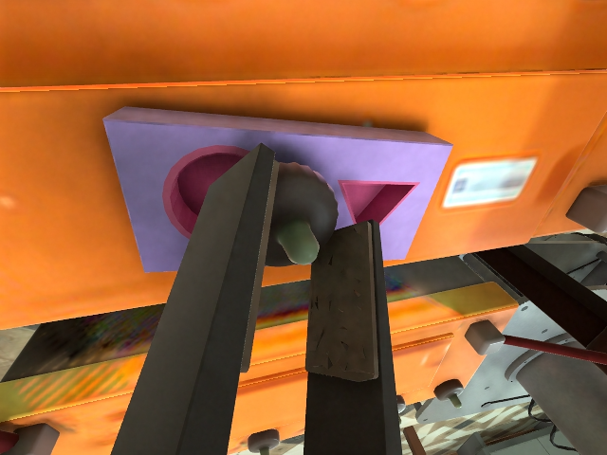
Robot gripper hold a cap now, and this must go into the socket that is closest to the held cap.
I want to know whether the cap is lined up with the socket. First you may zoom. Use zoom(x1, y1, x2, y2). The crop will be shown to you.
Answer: zoom(100, 80, 420, 400)
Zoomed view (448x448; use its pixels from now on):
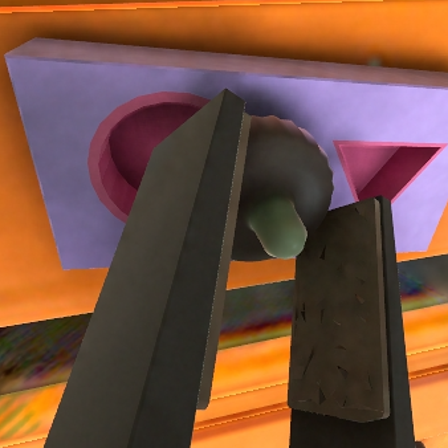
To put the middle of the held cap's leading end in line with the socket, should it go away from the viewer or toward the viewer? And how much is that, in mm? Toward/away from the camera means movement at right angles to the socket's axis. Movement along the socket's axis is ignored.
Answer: away, 1.2 mm
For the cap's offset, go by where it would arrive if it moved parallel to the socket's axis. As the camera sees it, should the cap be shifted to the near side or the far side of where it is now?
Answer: the far side
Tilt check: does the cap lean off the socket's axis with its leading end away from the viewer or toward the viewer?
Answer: toward
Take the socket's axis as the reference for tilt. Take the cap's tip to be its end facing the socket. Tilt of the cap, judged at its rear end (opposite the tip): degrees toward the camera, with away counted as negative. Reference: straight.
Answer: -2°
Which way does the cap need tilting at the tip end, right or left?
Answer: Right
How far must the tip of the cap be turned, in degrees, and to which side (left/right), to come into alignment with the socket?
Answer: 8 degrees, right
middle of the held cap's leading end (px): x=254, y=183
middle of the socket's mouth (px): x=178, y=173
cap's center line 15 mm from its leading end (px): x=274, y=219
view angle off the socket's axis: 29°
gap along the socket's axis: 11.4 mm
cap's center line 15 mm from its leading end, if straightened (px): x=264, y=219
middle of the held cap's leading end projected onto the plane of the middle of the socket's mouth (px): x=248, y=162
